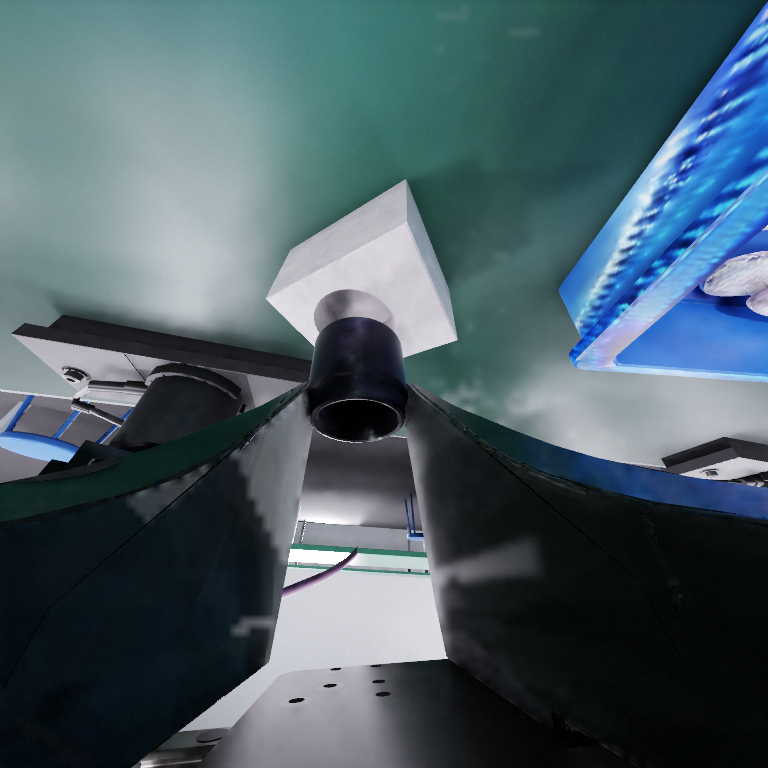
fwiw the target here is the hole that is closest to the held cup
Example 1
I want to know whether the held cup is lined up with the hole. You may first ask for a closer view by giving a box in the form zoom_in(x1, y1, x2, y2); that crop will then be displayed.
zoom_in(230, 240, 500, 510)
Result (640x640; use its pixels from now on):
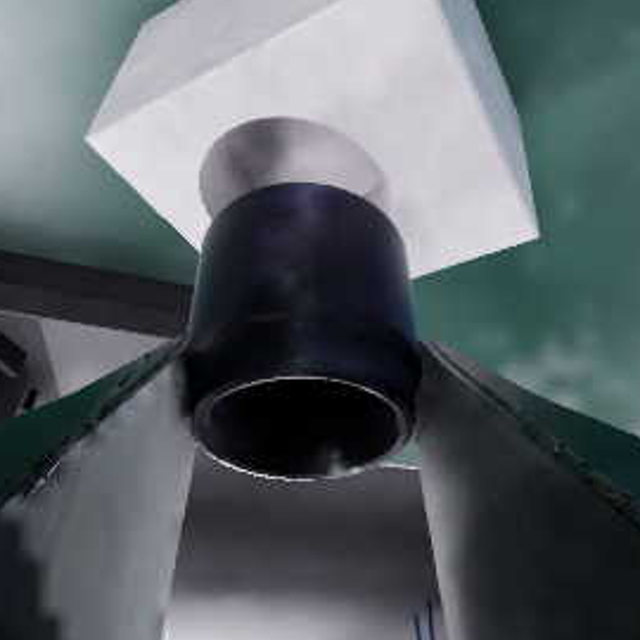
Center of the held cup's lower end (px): (306, 261)
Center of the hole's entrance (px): (296, 203)
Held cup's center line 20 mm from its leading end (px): (306, 348)
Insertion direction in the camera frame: [0.04, -0.80, 0.60]
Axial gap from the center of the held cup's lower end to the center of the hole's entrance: 19.6 mm
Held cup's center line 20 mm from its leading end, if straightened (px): (294, 348)
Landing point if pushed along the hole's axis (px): (315, 191)
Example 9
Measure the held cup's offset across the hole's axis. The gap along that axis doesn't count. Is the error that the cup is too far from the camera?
No
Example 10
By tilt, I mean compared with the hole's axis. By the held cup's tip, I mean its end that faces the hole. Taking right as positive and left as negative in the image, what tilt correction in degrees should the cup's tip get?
6°
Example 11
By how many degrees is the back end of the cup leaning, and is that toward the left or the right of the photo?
6°, toward the right.
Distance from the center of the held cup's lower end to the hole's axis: 5.2 mm
